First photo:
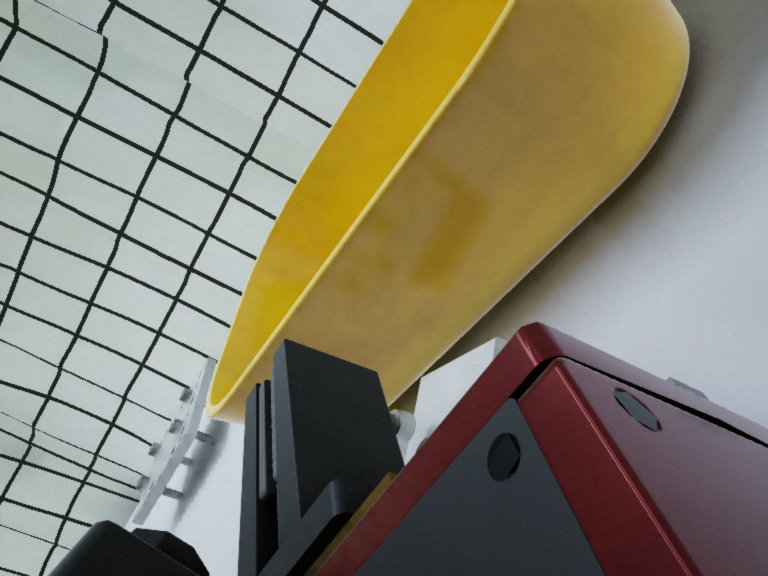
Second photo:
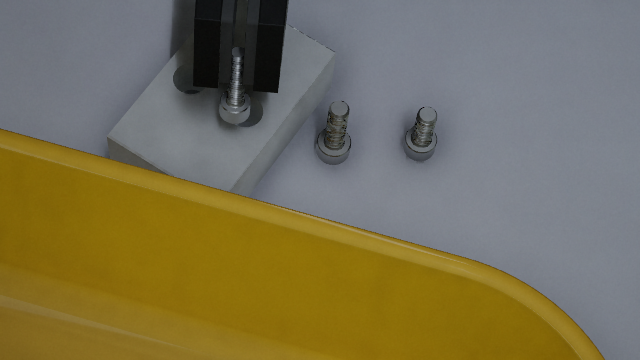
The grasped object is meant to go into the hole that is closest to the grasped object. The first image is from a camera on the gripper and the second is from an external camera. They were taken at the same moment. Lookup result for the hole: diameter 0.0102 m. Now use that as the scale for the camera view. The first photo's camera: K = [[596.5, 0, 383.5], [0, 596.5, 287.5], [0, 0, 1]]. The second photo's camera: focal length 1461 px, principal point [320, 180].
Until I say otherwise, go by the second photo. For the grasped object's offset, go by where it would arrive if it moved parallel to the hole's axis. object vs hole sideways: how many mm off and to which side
3.0 mm, left

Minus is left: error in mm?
-3.0 mm

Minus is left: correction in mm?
3.0 mm

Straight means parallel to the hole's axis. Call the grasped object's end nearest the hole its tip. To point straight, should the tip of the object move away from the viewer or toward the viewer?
away

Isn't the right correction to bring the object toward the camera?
No

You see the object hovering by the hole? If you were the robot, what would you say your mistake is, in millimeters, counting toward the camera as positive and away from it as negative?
+4.3 mm

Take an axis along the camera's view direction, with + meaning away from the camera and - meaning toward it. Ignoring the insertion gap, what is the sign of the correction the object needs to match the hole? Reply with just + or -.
+
